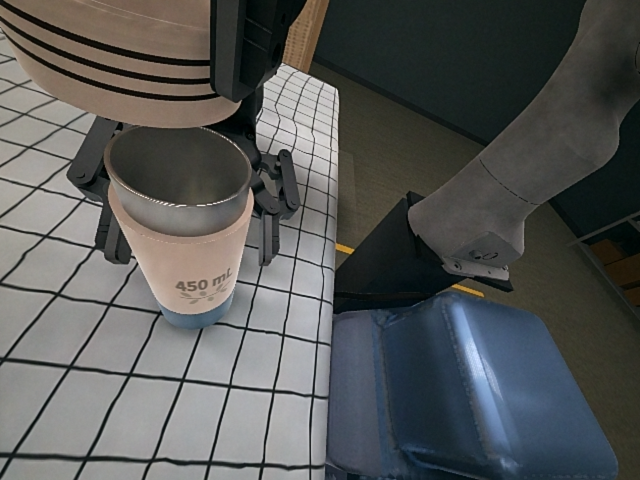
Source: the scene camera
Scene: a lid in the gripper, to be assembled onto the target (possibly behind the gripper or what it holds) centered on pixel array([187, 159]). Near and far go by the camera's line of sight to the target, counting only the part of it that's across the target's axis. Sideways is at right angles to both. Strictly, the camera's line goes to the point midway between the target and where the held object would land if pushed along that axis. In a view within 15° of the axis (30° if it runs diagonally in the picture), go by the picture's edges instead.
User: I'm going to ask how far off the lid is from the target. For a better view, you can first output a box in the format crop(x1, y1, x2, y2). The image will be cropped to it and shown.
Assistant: crop(0, 0, 360, 360)
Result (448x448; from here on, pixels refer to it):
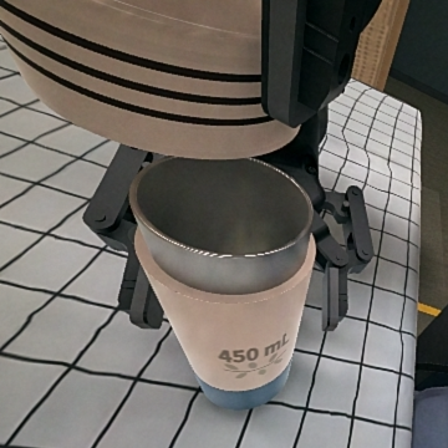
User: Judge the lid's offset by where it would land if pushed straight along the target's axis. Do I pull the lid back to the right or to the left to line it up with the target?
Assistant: right
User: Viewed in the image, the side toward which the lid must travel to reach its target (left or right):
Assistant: Right
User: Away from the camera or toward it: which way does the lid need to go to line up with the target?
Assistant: toward
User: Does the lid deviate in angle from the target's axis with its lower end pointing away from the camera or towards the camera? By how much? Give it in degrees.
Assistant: 2 deg away
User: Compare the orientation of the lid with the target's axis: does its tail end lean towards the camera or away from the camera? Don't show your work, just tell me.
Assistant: towards
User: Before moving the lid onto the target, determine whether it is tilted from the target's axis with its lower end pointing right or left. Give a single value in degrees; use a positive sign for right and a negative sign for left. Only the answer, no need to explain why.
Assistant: 1
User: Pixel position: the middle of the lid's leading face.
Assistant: (186, 88)
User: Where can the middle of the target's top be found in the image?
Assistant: (233, 197)
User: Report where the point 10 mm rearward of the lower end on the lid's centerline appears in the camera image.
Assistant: (178, 46)
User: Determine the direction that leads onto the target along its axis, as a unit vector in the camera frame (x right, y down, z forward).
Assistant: [-0.37, 0.55, 0.75]
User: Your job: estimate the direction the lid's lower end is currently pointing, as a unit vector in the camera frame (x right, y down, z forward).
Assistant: [-0.36, 0.52, 0.78]
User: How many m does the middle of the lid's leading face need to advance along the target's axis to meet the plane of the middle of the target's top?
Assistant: 0.026 m
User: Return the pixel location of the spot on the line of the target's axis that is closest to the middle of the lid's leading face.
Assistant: (226, 122)
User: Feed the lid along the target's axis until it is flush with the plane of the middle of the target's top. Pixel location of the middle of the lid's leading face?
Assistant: (200, 168)
